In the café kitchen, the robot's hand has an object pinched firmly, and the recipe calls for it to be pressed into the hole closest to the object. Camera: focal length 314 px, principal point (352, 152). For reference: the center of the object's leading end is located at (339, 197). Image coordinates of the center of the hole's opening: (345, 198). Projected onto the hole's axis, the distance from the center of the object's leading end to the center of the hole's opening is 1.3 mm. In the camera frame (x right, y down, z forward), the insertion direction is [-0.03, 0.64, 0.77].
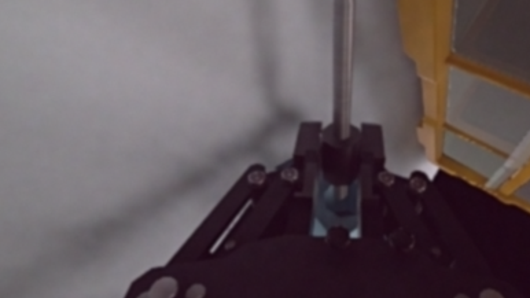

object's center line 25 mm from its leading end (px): (340, 154)
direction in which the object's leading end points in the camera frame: [-0.04, 0.73, 0.68]
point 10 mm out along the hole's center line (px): (345, 184)
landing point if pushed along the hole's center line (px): (339, 198)
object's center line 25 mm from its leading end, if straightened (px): (340, 160)
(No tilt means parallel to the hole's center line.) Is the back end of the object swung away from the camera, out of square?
Yes
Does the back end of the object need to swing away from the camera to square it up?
No
